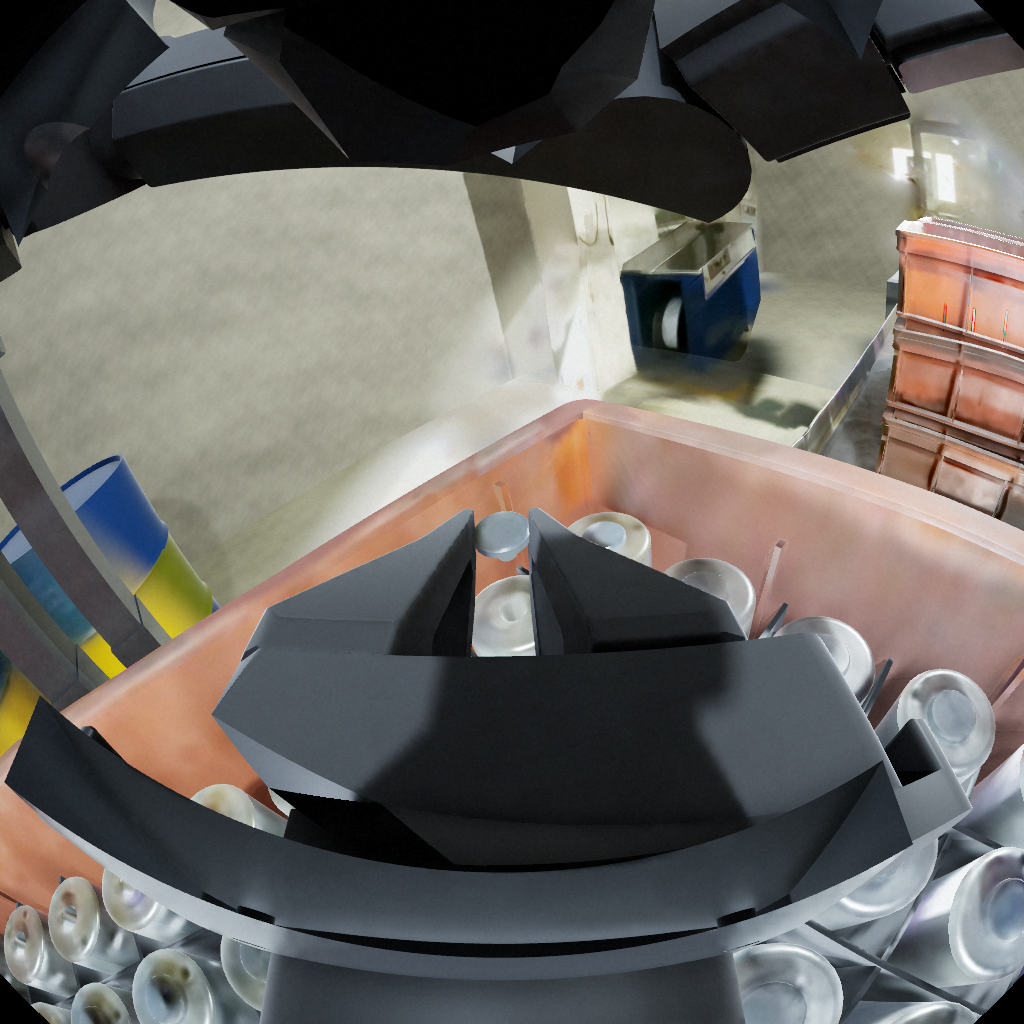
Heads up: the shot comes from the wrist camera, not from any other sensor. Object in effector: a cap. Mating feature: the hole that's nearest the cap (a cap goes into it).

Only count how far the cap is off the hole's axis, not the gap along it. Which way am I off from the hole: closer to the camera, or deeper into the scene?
Closer to the camera.

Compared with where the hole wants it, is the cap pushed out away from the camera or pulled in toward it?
Pulled in

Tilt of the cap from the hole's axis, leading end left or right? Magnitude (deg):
Left, 1 degree

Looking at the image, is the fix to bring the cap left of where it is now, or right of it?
The fix is to bring it left.

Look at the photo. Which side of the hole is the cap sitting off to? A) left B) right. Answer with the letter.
B

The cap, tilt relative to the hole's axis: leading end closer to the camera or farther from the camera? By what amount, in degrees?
Farther, 6 degrees

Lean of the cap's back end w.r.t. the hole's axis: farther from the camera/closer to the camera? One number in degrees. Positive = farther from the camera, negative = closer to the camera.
-6

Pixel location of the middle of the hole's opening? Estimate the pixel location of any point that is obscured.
(513, 610)

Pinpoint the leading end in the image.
(507, 554)

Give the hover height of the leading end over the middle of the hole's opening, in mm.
26 mm

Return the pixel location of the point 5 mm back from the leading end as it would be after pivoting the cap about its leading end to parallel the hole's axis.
(503, 540)

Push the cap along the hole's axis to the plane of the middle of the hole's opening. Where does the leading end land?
(525, 615)

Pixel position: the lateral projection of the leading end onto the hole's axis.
(494, 550)
